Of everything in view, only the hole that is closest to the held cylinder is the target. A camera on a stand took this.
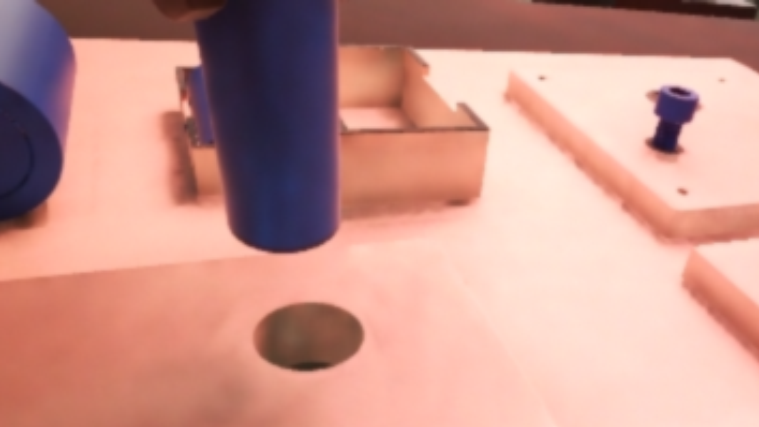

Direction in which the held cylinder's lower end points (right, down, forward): [-0.18, 0.70, 0.70]
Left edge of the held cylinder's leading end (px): (227, 221)
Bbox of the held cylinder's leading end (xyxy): [227, 188, 341, 256]
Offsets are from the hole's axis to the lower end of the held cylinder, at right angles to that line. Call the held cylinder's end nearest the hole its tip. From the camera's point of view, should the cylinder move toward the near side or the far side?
Toward the near side.
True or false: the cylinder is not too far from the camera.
False
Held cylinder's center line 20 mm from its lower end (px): (274, 95)
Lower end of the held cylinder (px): (285, 220)
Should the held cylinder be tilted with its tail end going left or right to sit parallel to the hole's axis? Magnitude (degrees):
Right, 1°
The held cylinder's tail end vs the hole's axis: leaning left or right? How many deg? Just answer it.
Left, 1°
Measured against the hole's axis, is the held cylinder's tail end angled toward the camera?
Yes
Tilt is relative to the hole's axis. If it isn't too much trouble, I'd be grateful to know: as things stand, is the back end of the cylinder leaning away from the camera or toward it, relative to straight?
Toward
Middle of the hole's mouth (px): (309, 334)
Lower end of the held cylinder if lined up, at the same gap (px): (305, 229)
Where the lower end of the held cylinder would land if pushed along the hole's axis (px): (291, 325)
